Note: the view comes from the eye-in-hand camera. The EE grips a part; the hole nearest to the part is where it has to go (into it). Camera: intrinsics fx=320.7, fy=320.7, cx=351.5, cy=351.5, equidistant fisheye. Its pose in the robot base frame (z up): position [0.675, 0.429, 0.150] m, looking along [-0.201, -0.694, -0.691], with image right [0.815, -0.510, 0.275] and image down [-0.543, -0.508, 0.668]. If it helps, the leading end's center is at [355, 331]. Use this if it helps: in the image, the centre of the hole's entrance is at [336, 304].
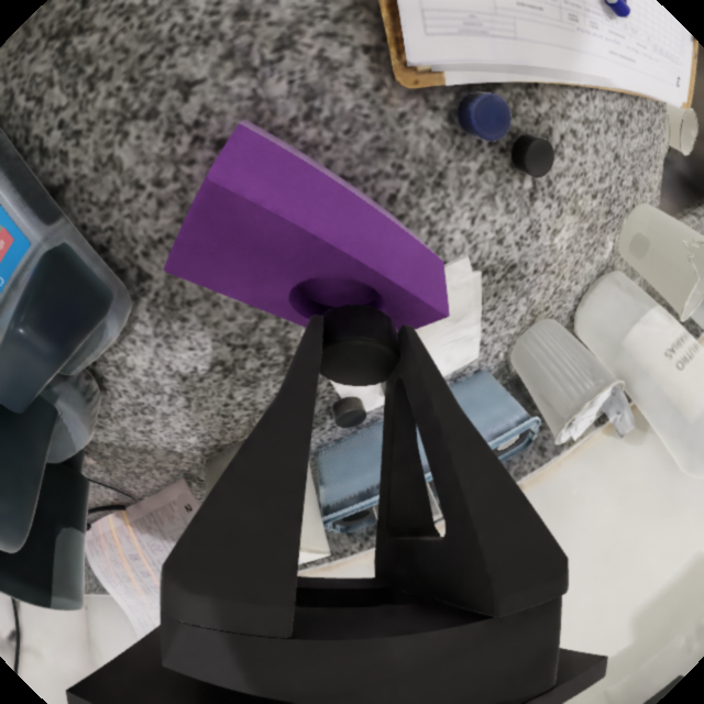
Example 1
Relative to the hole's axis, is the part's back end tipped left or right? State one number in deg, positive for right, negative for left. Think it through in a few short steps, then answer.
Leading end at [355, 331]
10 mm back along its center line: [356, 357]
If it were straight, that would be at [354, 361]
The difference has a component of 1.2 px right
At about 3.29 px/mm, that's 1.2 / 3.29 = 0.4 mm
Its back end leans asin(0.4 / 10) = 2° that way, so its leading end points left
Final answer: +2

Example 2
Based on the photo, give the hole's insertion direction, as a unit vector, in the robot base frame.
[0.47, 0.18, -0.87]

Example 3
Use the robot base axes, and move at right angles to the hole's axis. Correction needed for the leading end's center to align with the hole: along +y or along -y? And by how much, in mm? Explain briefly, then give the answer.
Move right ≈ -6.8 mm, along [0.77, -0.56, 0.30]
Move to the far side ≈ -2.5 mm, along [-0.43, -0.81, -0.40]
y: -6.8 × -0.56 + -2.5 × -0.81 = 5.8 mm
Final answer: 5.8 mm +y

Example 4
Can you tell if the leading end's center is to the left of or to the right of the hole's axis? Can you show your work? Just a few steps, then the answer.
Leading end at [355, 331], hole at [336, 304]
Gap along the axis ≈ 8.2 mm
Pushed straight in, it lands at [357, 309]
Its miss has a component of 20.9 px right
Scale that way ≈ 3.06 px/mm
Offset = 20.9 / 3.06 = 6.8 mm
Final answer: right

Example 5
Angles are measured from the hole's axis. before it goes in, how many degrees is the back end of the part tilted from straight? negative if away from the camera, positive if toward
+13°

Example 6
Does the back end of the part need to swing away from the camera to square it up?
Yes

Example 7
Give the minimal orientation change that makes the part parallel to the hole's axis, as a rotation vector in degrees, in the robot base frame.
[9, -9, 3]

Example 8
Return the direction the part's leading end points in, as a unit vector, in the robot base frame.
[0.33, 0.01, -0.94]

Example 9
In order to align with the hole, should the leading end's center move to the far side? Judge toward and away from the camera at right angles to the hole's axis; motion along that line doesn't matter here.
no

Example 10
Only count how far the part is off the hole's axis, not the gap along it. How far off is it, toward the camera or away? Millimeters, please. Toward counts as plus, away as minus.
-2.5 mm

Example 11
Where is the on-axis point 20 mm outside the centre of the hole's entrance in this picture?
[331, 362]
